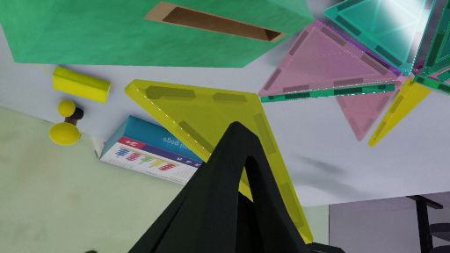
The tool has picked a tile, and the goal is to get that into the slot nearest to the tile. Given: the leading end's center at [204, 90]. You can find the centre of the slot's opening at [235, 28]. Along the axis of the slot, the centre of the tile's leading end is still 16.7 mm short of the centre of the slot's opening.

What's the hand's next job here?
Tilt the tile's tail end 4° right and 7° farther from the camera, pivoting on its leading end. Move the tile 0.0210 m right and 0.0026 m closer to the camera. Then guide it straight in.
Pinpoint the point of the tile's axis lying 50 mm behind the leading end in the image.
[247, 214]
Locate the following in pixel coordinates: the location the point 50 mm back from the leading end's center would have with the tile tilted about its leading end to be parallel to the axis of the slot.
[255, 208]
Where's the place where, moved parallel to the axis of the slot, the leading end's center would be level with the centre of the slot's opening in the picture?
[188, 53]
